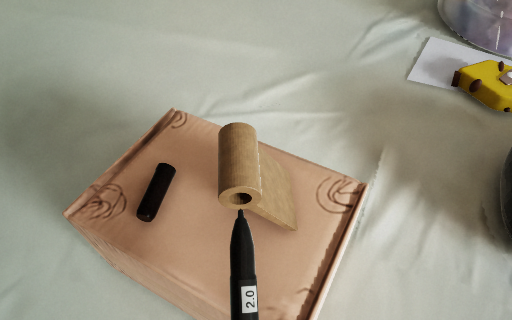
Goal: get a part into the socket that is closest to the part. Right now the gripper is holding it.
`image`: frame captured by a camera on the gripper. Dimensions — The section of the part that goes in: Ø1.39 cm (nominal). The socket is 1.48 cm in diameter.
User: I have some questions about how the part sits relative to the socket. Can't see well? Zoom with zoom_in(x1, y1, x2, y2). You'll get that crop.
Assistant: zoom_in(160, 140, 340, 320)
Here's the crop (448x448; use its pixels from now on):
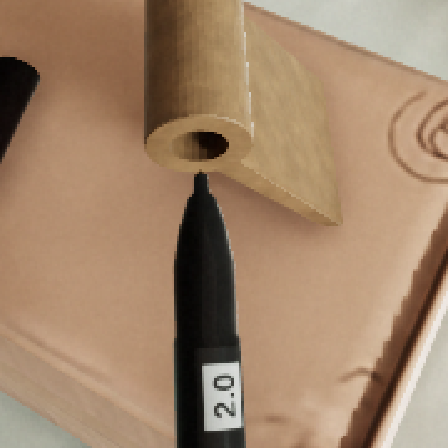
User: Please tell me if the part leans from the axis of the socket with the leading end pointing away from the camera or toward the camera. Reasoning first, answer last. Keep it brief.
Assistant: If it were straight, the part would be seen about 61° from end-on
It's seen about 78° from end-on
Its back end leans 78 - 61 = 17° away from the camera, so its leading end points toward the camera
Answer: toward
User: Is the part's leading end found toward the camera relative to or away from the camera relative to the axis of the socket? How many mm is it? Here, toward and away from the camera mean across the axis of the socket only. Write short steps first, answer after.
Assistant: Leading end at [200, 170], socket at [199, 146]
Gap along the axis ≈ 11.0 mm
Pushed straight in, it lands at [198, 130]
Its miss has a component of 16.4 px toward the camera
Scale that way ≈ 2.09 px/mm
Offset = 16.4 / 2.09 = 7.8 mm
Answer: toward, 7.8 mm
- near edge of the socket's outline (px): [198, 130]
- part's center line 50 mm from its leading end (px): [209, 399]
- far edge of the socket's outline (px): [199, 161]
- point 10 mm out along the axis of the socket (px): [200, 182]
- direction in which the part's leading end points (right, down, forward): [-0.05, -0.94, 0.34]
